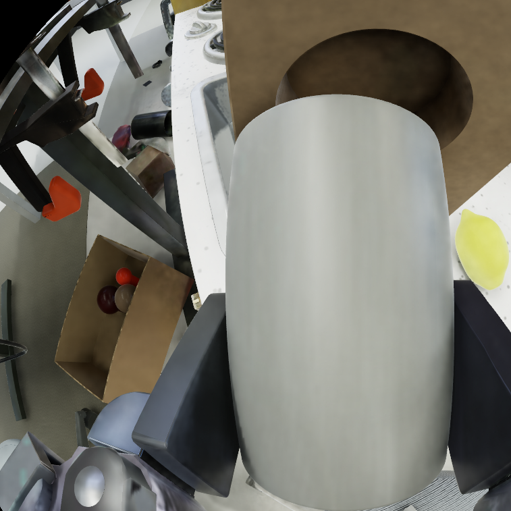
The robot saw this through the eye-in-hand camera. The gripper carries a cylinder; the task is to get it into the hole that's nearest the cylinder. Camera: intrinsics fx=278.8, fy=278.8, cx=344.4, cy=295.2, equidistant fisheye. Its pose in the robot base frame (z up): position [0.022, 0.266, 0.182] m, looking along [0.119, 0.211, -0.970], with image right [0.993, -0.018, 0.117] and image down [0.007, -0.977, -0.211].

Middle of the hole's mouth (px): (375, 113)
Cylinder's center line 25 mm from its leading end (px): (338, 270)
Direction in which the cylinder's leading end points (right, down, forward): [-0.03, -1.00, 0.02]
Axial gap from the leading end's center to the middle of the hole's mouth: 10.3 mm
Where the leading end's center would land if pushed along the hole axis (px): (336, 124)
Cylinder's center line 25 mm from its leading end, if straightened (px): (336, 264)
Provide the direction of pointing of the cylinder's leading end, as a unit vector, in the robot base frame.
[-0.03, 0.98, 0.19]
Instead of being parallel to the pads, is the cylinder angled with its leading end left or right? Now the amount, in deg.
1 degree right
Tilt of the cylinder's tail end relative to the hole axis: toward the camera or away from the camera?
Away
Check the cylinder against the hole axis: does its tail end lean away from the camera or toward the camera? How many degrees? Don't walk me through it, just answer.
11 degrees away
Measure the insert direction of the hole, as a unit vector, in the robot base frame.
[0.00, 1.00, 0.00]
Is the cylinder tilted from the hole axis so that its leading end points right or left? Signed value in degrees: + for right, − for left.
0
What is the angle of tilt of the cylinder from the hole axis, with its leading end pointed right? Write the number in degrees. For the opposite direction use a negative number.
0
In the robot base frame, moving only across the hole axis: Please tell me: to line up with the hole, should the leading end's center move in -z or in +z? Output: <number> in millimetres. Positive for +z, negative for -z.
4.6
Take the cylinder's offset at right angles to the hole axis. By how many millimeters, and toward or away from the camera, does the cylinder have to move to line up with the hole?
2.9 mm toward the camera.
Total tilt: 11 degrees
